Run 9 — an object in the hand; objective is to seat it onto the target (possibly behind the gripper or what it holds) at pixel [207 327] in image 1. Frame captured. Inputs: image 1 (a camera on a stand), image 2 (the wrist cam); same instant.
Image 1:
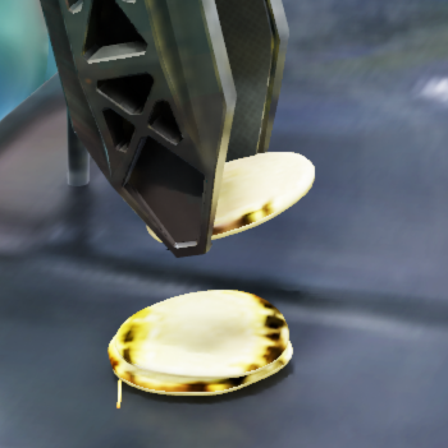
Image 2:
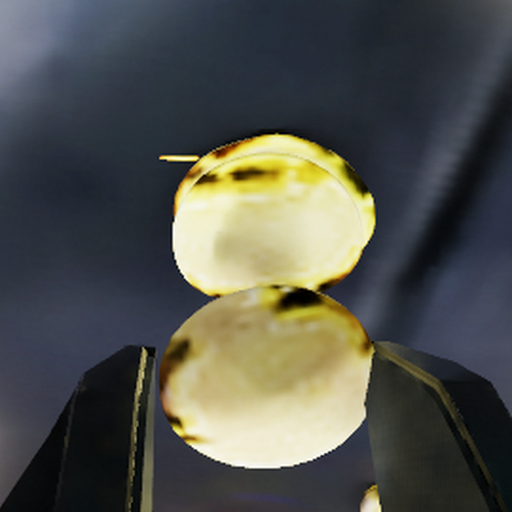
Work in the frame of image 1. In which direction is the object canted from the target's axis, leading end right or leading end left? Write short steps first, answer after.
Leading end at (233, 205)
10 mm back along its center line: (215, 157)
If it were straight, that would be at (231, 155)
The difference has a component of 15.9 px left
At about 5.48 px/mm, that's 15.9 / 5.48 = 2.9 mm
Its rear end leans asin(2.9 / 10) = 17° that way, so its leading end points right
Final answer: right
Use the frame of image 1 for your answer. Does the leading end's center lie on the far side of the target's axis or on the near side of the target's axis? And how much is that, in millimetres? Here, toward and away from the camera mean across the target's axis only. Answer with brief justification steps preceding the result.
Image 1: leading end at (233, 205), target at (207, 327)
Image 2: leading end at (270, 377), target at (267, 246)
Let g be the gap along the axis, d the offset away from image 1's camera, and s the offset to the right in image 1
s ≈ 6.0 mm
In image 1 it looks 22.2 mm out along the axis: 0.9 g + 0.45 d = 22.2
In image 2 it looks -0.3 mm across the axis (right is positive): 0.99 d + 0.15 s = -0.3
Solving: g = 25.3 mm, d = -1.2 mm
Final answer: near side, 1.2 mm
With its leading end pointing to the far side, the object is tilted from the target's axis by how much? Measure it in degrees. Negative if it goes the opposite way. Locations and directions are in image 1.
-3
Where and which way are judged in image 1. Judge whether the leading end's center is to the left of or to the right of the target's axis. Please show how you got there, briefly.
Leading end at (233, 205), target at (207, 327)
Gap along the axis ≈ 25.5 mm
Pushed straight on, it lands at (239, 328)
Its miss has a component of 31.7 px right
Scale that way ≈ 5.32 px/mm
Offset = 31.7 / 5.32 = 6.0 mm
Final answer: right
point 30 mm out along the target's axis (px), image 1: (199, 182)
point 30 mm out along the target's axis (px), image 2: (272, 373)
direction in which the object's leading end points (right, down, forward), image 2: [0.06, -0.44, 0.90]
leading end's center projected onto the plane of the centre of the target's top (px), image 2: (267, 272)
